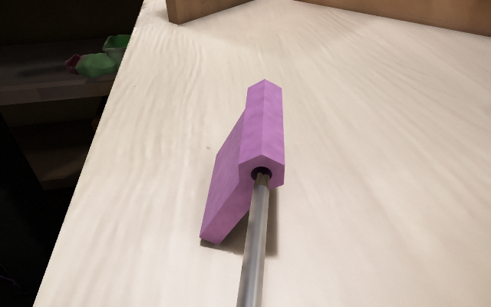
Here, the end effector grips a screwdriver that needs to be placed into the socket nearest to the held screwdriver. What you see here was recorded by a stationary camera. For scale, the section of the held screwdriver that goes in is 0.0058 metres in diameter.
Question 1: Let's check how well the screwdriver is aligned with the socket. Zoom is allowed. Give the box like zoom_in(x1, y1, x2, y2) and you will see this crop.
zoom_in(210, 150, 310, 250)
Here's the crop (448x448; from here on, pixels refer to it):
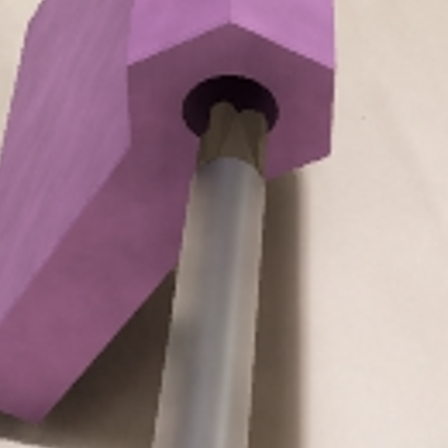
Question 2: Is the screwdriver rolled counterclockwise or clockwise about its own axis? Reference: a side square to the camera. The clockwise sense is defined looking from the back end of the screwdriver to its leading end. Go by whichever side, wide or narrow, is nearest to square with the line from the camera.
clockwise
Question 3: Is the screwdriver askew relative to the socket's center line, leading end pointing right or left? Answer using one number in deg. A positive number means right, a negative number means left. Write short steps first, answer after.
Leading end at (234, 120)
30 mm back along its center line: (209, 360)
If it were straight, that would be at (223, 415)
The difference has a component of 16.3 px left
At about 14.94 px/mm, that's 16.3 / 14.94 = 1.1 mm
Its back end leans asin(1.1 / 30) = 2° that way, so its leading end points right
So: 2
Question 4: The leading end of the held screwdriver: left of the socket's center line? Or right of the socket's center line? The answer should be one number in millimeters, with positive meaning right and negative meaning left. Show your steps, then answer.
Leading end at (234, 120), socket at (230, 112)
Gap along the axis ≈ 1.0 mm
Pushed straight in, it lands at (235, 112)
Its miss has a component of 4.9 px right
Scale that way ≈ 11.95 px/mm
Offset = 4.9 / 11.95 = 0.4 mm
So: 0.4
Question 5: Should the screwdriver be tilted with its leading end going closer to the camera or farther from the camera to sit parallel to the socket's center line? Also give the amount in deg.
closer, 10°
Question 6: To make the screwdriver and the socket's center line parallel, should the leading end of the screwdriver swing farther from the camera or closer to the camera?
closer
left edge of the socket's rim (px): (181, 110)
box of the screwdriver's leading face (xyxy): [199, 89, 271, 151]
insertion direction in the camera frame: [0.06, -0.62, 0.78]
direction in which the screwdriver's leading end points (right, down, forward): [0.10, -0.47, 0.87]
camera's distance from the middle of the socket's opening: 12.8 cm
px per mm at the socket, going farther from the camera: 8.8
